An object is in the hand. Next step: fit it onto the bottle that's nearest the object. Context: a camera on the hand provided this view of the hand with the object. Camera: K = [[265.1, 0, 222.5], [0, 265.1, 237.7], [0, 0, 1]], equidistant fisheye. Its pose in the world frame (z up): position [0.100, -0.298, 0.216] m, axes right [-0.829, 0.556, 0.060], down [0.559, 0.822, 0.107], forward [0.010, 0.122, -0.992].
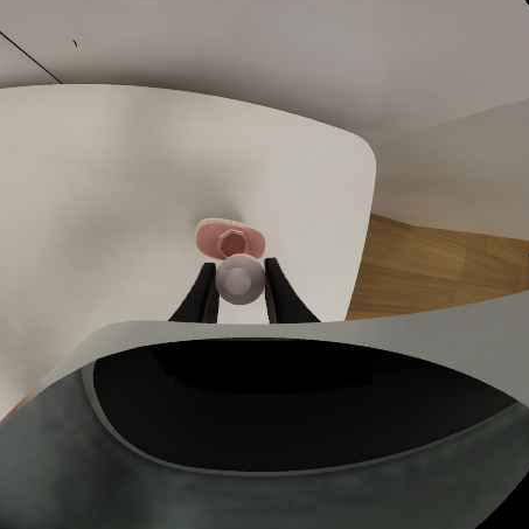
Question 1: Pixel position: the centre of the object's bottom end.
[241, 276]
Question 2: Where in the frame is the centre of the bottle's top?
[235, 247]
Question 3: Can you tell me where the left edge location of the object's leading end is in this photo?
[218, 276]
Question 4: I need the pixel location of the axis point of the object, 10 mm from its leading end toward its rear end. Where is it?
[240, 279]
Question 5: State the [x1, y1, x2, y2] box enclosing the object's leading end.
[218, 253, 264, 298]
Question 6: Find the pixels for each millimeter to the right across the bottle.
1.7
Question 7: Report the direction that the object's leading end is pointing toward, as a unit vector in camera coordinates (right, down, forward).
[0.12, -0.03, 0.99]
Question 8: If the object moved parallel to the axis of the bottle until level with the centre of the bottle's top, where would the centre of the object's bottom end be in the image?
[238, 271]
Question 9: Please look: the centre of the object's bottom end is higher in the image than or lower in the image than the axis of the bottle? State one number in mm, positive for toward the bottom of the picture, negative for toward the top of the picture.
+14.3
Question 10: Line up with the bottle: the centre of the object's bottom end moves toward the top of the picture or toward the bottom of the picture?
Up
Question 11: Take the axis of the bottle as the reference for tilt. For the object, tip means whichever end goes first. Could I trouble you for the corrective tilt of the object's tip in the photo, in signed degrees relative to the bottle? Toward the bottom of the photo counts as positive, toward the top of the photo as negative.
-4°
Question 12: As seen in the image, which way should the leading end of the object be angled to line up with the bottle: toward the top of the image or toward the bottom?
top
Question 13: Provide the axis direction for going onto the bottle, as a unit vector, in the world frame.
[0.00, 0.00, -1.00]
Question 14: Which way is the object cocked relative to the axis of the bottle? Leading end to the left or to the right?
Right
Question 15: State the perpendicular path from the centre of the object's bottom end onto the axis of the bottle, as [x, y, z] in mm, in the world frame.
[-6.0, -13.2, 0.0]
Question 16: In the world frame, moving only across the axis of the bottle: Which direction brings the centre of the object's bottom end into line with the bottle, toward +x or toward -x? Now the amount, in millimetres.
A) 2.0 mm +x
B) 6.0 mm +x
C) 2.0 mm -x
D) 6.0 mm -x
D
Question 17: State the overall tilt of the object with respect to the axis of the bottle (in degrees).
11
